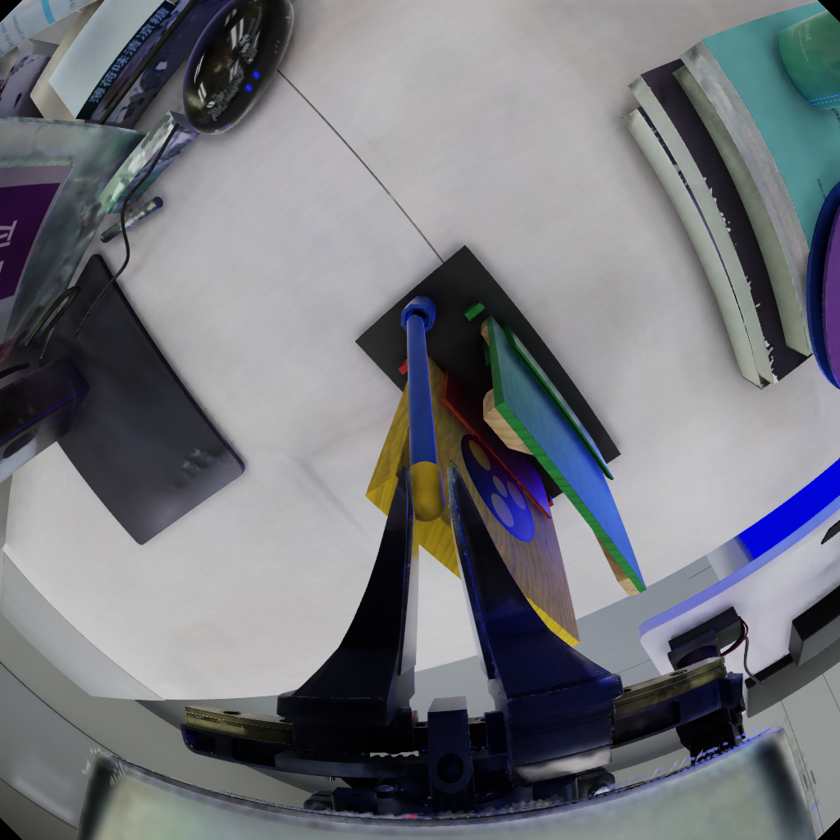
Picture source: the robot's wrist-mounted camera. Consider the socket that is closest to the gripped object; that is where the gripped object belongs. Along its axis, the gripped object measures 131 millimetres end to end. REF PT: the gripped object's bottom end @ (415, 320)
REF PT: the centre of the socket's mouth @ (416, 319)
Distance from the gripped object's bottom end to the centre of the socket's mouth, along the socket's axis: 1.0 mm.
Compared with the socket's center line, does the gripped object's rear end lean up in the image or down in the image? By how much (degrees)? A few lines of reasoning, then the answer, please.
Leading end at (415, 320)
50 mm back along its center line: (418, 369)
If it were straight, that would be at (402, 343)
The difference has a component of 27.8 px down in the image
At about 2.11 px/mm, that's 27.8 / 2.11 = 13.2 mm
Its rear end leans asin(13.2 / 50) = 15° that way, so its leading end points up in the image
Answer: 15° down
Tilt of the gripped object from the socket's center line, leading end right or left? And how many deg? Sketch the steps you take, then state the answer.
Leading end at (415, 320)
50 mm back along its center line: (418, 369)
If it were straight, that would be at (402, 343)
The difference has a component of 15.0 px right
At about 2.2 px/mm, that's 15.0 / 2.2 = 6.8 mm
Its rear end leans asin(6.8 / 50) = 8° that way, so its leading end points left
Answer: 8° left
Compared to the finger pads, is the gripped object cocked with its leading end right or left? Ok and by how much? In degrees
1° right
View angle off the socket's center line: 13°
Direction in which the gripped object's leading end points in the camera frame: [-0.04, -0.66, 0.75]
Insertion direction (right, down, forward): [0.10, -0.44, 0.89]
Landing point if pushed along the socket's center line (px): (415, 319)
